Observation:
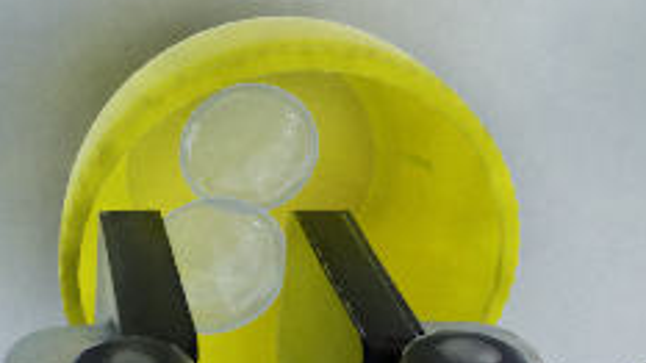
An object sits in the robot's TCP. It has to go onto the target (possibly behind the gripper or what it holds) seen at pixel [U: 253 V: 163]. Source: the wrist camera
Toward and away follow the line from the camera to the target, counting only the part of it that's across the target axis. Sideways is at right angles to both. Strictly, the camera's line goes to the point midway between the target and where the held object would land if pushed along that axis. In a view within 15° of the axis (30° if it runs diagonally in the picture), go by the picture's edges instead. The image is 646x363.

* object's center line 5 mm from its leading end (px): (215, 278)
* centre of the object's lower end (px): (209, 254)
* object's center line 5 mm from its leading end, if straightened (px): (214, 272)

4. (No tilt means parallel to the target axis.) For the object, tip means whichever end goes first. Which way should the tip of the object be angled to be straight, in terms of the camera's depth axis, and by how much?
Away from the camera, 10.4°

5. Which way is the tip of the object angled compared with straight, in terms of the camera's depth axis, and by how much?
Toward the camera, 10.4°
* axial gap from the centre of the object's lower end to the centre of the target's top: 24.0 mm
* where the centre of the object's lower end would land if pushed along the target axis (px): (189, 177)
